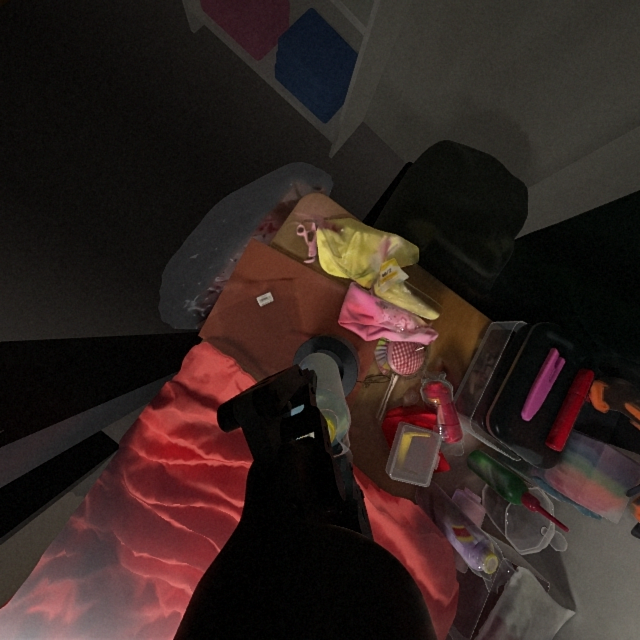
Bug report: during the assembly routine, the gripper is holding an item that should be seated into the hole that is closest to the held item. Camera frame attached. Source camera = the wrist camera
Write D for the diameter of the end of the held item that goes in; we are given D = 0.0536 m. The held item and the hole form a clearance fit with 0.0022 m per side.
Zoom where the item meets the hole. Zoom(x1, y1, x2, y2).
zoom(250, 300, 380, 430)
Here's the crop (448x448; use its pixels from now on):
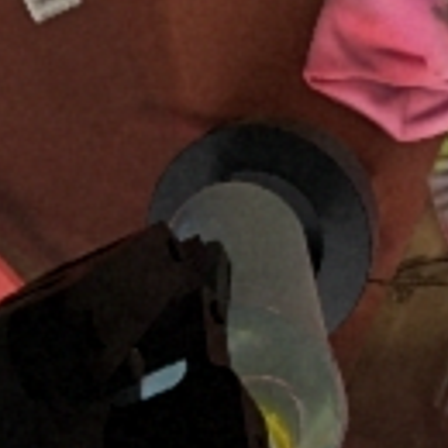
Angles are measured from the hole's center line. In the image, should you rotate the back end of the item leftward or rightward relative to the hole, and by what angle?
Leftward, 16°
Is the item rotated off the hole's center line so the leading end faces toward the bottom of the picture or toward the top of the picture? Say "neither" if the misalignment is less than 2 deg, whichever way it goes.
up
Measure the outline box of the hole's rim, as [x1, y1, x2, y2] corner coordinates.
[187, 171, 323, 311]
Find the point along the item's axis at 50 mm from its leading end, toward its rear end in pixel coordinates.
x=234, y=306
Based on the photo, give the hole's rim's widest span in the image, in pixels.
144 px
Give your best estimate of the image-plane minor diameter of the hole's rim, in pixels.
132 px
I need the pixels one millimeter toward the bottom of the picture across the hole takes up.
2.4
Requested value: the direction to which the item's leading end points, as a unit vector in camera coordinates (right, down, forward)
[-0.01, -0.13, 0.99]
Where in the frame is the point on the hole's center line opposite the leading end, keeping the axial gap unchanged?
x=240, y=254
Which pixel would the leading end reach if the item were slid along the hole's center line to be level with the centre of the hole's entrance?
x=248, y=232
